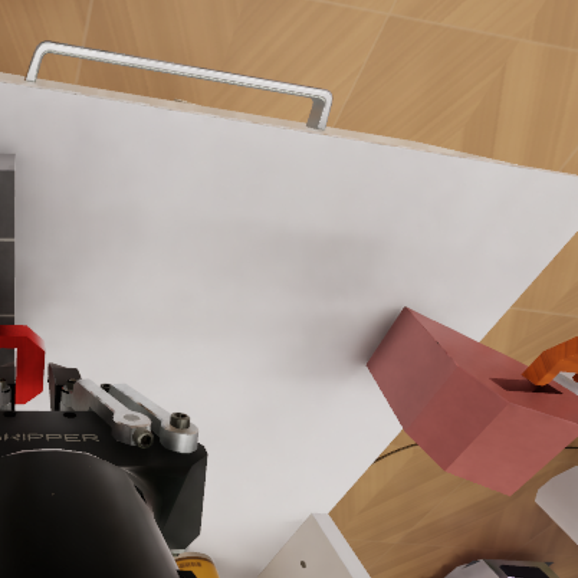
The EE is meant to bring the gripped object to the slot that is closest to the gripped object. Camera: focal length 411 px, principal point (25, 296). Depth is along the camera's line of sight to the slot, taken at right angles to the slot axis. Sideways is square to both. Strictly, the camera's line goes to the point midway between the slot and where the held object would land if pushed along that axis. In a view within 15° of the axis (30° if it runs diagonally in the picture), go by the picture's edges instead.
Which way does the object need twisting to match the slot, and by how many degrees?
Counterclockwise, 4°
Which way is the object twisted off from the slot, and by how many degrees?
Clockwise, 4°
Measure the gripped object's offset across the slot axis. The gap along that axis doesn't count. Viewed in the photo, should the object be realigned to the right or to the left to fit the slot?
Left
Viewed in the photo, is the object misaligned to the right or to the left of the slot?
Right
